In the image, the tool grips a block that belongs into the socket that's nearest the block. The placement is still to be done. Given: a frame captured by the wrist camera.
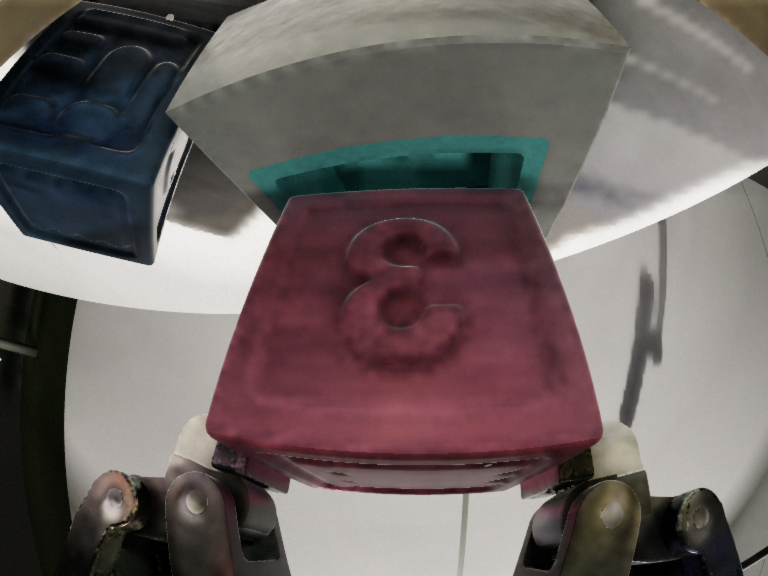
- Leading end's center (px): x=409, y=270
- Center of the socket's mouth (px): x=409, y=223
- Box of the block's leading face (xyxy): [288, 185, 524, 325]
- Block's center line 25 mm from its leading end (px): x=408, y=352
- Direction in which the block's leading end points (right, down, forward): [0.06, -0.76, 0.65]
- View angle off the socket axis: 61 degrees
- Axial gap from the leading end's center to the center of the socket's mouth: 14.4 mm
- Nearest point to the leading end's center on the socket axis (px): x=410, y=270
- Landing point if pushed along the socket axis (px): x=408, y=223
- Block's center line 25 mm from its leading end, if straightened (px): x=409, y=364
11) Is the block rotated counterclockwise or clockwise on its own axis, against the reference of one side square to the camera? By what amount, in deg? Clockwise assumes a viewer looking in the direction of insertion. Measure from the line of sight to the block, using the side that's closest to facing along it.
2 degrees counterclockwise
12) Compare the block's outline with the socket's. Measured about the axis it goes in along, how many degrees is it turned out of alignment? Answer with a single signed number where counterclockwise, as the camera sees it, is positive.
-6 degrees
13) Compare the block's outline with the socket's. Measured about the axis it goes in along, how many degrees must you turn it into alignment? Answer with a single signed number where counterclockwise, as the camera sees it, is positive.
+6 degrees
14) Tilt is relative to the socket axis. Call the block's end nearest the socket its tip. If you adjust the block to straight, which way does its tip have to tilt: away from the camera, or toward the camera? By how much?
Toward the camera, 23 degrees
